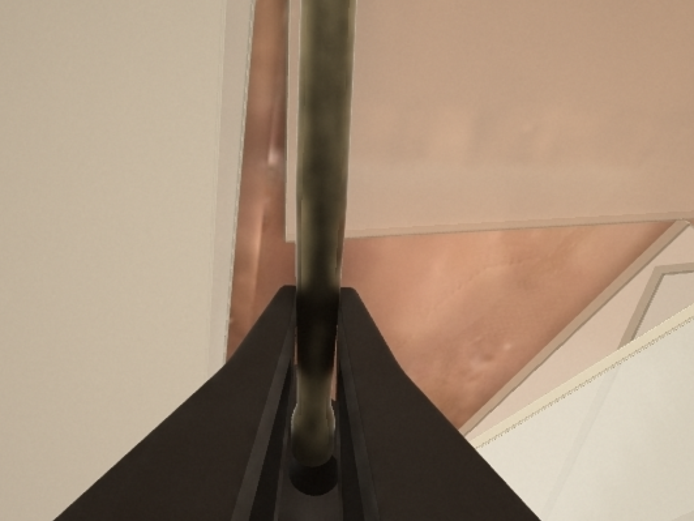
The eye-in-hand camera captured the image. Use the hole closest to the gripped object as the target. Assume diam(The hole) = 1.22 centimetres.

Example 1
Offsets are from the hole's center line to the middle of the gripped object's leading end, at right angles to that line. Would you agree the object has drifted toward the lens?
No

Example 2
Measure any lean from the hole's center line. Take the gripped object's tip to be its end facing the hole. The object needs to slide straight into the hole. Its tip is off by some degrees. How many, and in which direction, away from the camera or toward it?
7 degrees, toward the camera.

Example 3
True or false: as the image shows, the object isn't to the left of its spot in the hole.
False

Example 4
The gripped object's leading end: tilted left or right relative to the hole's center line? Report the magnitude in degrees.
right, 2°

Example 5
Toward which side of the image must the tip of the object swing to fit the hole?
Left
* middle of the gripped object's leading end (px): [312, 450]
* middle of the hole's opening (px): [314, 470]
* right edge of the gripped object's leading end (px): [333, 452]
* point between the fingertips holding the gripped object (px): [317, 307]
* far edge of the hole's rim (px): [316, 448]
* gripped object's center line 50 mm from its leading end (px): [319, 262]
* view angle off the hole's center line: 34°
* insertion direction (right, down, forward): [-0.07, 0.88, 0.48]
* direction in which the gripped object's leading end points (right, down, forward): [-0.04, 0.93, 0.37]
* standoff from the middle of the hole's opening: 5.0 mm
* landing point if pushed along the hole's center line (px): [311, 464]
